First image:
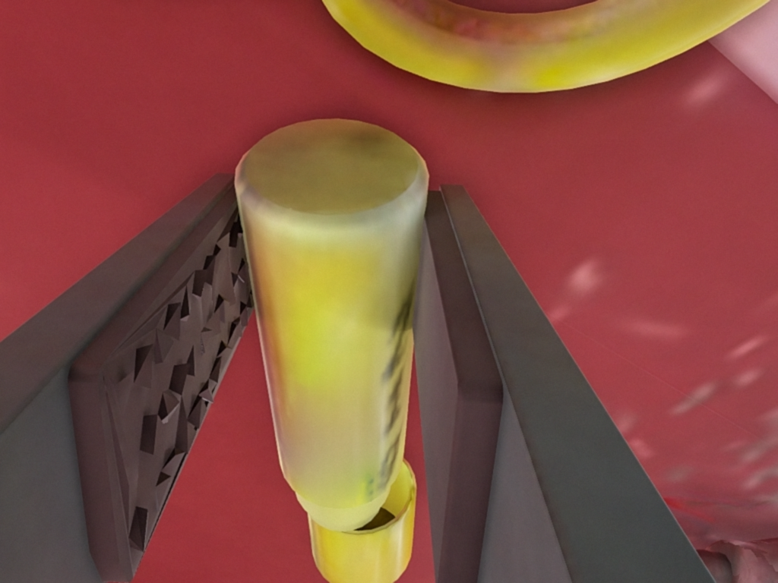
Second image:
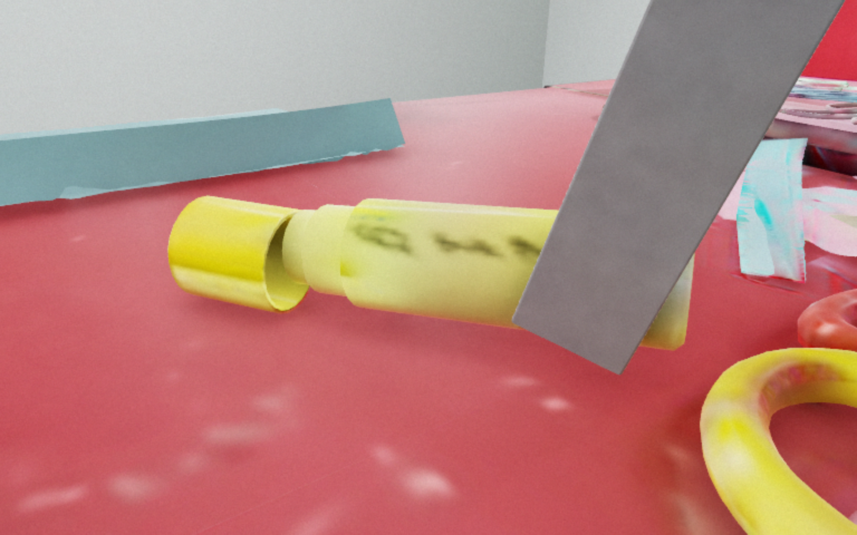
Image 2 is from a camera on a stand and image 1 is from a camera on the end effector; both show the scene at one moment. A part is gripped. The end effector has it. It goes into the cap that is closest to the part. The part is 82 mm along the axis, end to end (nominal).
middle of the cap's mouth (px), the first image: (361, 485)
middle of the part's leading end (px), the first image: (343, 492)
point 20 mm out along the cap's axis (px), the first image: (359, 427)
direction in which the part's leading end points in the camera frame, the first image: [-0.03, 0.72, 0.70]
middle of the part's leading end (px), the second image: (304, 246)
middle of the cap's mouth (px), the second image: (292, 261)
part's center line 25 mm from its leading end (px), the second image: (402, 256)
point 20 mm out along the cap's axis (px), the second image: (371, 276)
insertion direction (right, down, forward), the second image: [-0.93, -0.16, 0.32]
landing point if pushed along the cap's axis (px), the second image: (299, 245)
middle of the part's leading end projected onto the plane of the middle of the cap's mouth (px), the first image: (343, 495)
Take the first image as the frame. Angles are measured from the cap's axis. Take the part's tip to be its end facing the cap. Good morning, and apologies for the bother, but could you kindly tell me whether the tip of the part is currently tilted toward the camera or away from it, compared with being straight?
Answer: Away
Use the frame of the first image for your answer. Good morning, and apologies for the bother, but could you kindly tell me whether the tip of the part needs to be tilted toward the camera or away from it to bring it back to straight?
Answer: Toward
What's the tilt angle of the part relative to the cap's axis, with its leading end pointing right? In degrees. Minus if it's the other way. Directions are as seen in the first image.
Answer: -1
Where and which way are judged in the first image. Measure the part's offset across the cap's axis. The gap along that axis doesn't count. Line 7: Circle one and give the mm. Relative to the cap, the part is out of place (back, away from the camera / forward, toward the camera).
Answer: Forward, toward the camera, 2 mm
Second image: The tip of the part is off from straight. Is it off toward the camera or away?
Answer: away
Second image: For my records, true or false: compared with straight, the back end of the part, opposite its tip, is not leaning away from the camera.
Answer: True
